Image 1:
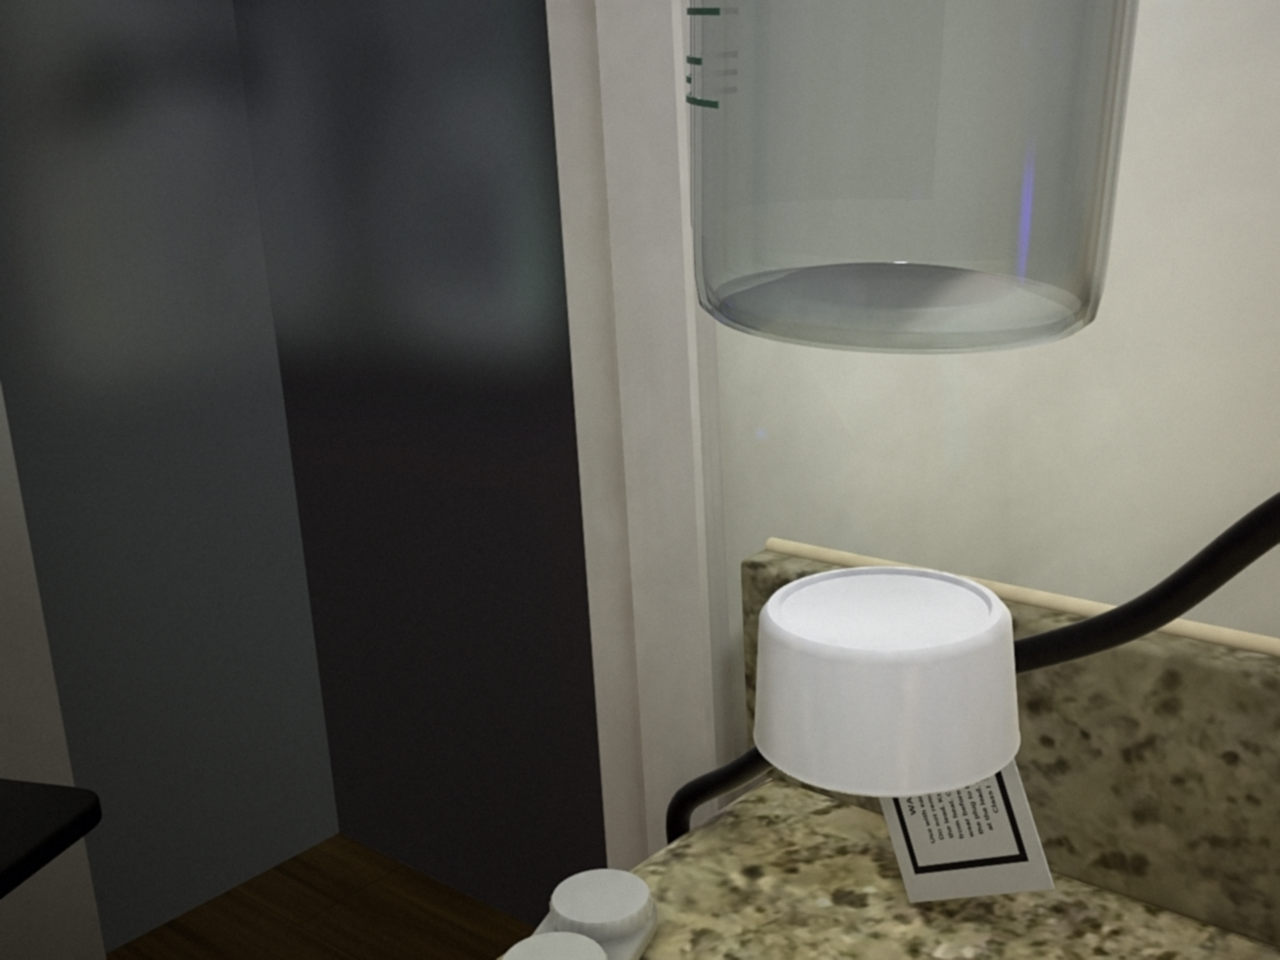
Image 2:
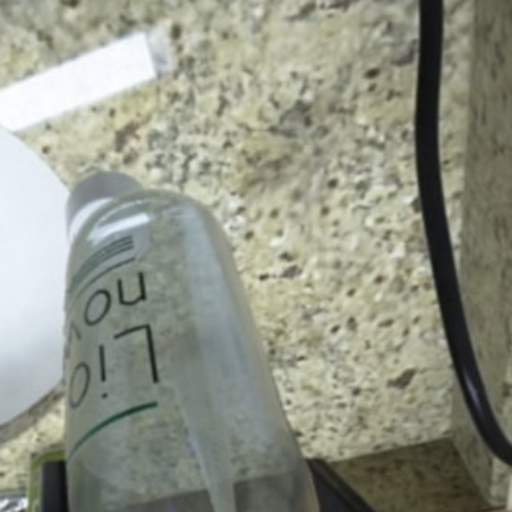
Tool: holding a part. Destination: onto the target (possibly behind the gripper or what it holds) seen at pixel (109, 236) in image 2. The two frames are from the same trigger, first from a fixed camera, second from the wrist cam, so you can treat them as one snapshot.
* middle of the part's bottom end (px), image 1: (893, 312)
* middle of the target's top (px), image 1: (883, 604)
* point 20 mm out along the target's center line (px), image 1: (882, 463)
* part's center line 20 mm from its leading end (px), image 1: (901, 166)
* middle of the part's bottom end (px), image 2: (146, 259)
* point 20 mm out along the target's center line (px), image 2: (110, 262)
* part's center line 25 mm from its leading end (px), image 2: (153, 304)
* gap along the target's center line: 37.5 mm
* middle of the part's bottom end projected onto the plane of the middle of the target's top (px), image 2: (139, 209)
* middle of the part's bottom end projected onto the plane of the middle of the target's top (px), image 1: (895, 565)

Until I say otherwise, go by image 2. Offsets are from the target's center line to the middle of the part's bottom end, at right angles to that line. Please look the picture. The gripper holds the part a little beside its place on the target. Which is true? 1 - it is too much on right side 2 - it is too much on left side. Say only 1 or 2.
1

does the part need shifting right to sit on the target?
no

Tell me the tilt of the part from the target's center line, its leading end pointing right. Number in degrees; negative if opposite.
-1

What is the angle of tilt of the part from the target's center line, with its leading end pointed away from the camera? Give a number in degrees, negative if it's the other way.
-4

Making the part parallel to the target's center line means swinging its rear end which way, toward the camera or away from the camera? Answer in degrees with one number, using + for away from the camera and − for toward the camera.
-4

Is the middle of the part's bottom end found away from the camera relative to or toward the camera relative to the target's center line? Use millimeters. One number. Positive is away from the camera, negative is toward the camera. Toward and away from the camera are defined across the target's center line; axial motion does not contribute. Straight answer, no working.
-9.7

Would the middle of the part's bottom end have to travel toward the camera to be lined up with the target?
no
